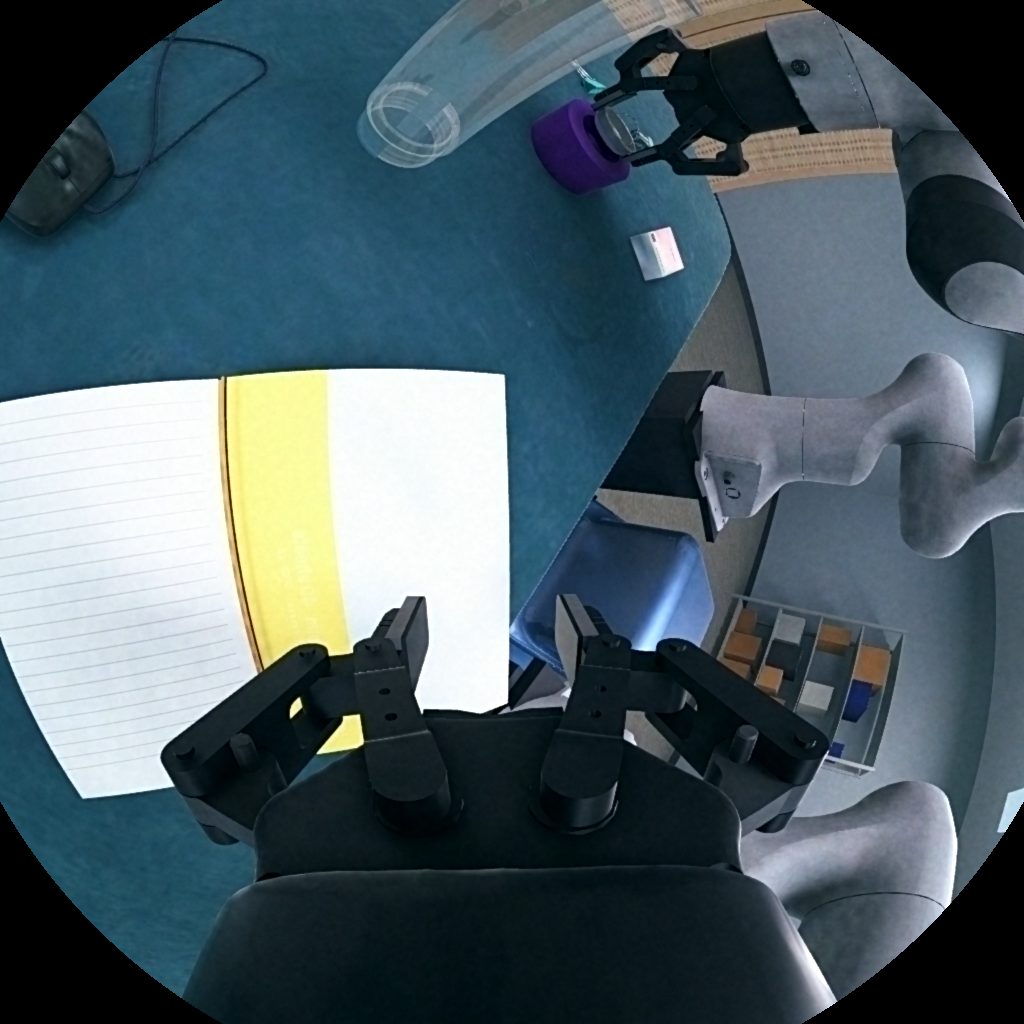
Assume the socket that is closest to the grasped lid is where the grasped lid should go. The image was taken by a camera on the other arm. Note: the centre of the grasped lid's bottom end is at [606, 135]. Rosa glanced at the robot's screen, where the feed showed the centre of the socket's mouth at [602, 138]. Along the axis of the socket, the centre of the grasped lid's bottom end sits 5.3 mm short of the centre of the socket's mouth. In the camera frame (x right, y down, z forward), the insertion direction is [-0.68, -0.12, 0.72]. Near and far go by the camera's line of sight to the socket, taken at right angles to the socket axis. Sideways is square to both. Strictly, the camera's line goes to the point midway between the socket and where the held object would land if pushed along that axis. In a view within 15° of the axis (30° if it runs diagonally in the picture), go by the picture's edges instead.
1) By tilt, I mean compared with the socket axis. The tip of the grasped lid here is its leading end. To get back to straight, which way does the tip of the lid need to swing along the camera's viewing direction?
Away from the camera
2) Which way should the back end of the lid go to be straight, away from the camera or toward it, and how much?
Toward the camera, 7.2 degrees.
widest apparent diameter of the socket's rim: 57 px
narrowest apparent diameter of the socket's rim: 22 px
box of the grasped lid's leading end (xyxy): [593, 116, 619, 154]
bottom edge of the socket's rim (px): [616, 162]
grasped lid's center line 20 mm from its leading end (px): [626, 127]
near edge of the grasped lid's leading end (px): [601, 137]
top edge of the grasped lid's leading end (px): [594, 116]
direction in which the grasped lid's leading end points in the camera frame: [-0.75, -0.03, 0.66]
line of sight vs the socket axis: 67.2°
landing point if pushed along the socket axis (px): [601, 137]
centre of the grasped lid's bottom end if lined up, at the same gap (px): [607, 136]
